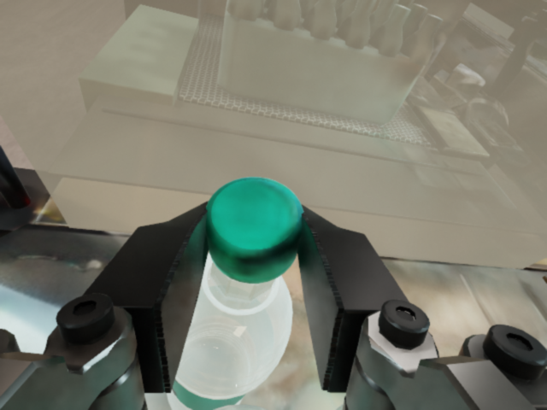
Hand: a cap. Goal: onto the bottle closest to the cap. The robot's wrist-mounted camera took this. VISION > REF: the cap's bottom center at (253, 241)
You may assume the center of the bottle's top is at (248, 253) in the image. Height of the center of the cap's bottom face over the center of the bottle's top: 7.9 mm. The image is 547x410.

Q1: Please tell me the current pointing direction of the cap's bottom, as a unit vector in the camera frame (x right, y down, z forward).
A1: [-0.07, 0.60, 0.79]

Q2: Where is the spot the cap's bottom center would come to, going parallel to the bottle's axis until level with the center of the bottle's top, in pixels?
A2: (249, 253)

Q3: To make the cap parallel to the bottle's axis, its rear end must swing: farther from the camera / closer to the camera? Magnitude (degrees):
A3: 7° farther

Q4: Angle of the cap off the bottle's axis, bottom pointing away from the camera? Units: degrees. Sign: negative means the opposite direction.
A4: +7

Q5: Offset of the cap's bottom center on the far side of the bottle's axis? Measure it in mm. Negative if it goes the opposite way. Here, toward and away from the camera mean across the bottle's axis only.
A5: 0

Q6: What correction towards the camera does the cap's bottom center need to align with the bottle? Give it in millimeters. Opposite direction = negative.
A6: 0

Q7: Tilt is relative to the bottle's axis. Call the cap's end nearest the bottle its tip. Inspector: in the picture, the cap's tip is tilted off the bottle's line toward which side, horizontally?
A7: Right

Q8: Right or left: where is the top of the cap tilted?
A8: left
